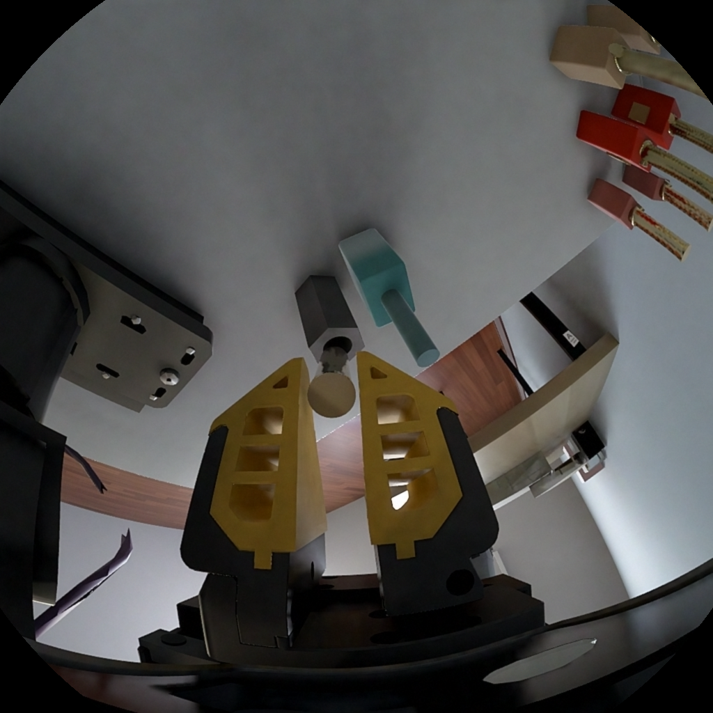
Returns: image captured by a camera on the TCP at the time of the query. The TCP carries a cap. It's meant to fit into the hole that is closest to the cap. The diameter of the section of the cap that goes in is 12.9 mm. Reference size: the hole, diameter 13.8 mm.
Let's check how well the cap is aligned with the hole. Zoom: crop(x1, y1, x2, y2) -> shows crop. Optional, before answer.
crop(250, 300, 400, 450)
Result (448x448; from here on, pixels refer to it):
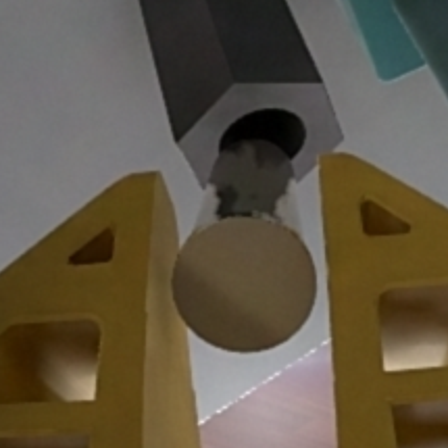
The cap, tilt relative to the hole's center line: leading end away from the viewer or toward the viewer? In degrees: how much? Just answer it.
away, 36 degrees
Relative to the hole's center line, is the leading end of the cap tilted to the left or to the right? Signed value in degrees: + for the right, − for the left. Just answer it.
5
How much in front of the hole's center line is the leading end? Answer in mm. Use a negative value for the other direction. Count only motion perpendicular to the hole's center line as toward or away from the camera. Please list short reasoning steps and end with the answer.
Leading end at (252, 179), hole at (262, 142)
Gap along the axis ≈ 6.1 mm
Pushed straight in, it lands at (243, 151)
Its miss has a component of 2.3 px away from the viewer
Scale that way ≈ 4.5 px/mm
Offset = 2.3 / 4.5 = 0.5 mm
Answer: -0.5
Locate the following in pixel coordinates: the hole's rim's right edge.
(305, 127)
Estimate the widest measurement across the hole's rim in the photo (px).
91 px
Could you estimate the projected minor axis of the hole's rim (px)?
62 px
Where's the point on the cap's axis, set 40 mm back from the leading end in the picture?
(245, 271)
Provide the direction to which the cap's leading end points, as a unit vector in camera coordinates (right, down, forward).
[-0.05, -0.23, 0.97]
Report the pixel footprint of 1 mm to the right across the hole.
6.6
